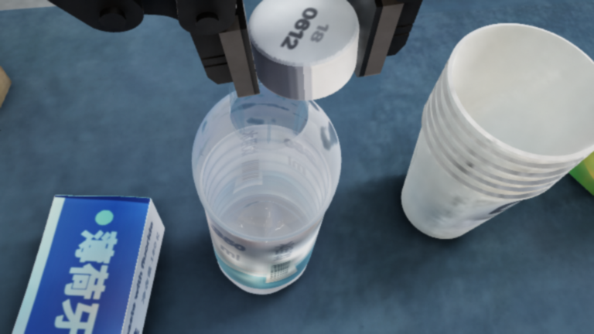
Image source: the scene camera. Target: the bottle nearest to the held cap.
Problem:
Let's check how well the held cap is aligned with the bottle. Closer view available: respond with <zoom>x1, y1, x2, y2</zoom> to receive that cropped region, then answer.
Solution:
<zoom>180, 0, 430, 250</zoom>
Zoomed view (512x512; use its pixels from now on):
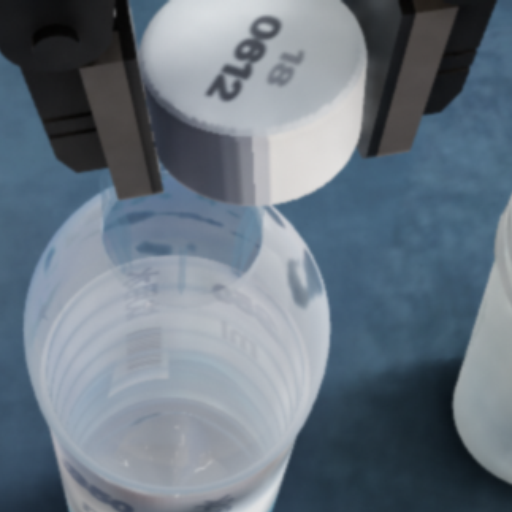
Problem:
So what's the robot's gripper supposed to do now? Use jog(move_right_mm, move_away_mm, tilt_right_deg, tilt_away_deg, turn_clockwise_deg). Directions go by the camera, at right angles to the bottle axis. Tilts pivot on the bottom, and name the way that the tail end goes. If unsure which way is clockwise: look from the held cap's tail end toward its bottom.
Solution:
jog(-9.6, -5.2, 7, -2, 0)
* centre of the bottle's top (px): (185, 180)
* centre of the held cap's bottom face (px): (255, 127)
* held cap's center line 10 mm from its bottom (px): (253, 77)
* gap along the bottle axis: 7.3 mm
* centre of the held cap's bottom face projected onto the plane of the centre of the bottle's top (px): (250, 158)
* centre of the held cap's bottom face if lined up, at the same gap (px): (186, 149)
